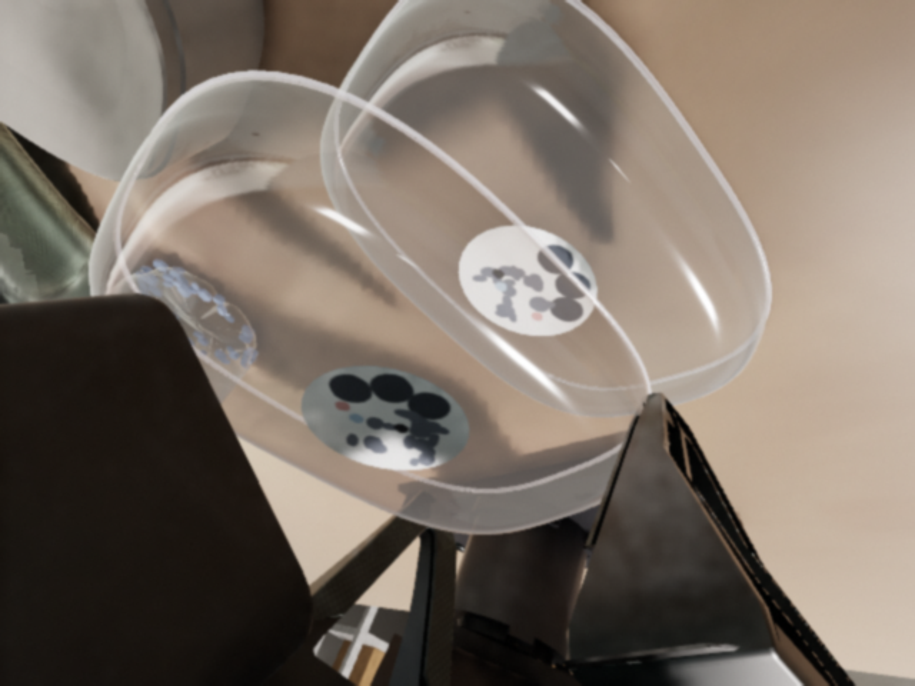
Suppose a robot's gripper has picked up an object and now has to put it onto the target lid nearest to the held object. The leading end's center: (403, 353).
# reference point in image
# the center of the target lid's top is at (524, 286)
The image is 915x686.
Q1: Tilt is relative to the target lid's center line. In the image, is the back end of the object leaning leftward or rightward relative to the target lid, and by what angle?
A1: Rightward, 12°

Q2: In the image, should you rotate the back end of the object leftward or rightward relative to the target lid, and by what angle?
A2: Leftward, 12°

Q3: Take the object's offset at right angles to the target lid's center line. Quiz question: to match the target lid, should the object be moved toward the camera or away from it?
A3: Toward it

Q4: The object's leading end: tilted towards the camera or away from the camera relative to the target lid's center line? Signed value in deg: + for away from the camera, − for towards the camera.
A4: 9

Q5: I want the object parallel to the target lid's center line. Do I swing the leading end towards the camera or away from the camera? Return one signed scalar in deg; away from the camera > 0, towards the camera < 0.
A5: -9
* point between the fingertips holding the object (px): (527, 468)
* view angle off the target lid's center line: 43°
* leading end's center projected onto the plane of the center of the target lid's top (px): (442, 284)
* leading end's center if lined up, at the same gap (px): (493, 362)
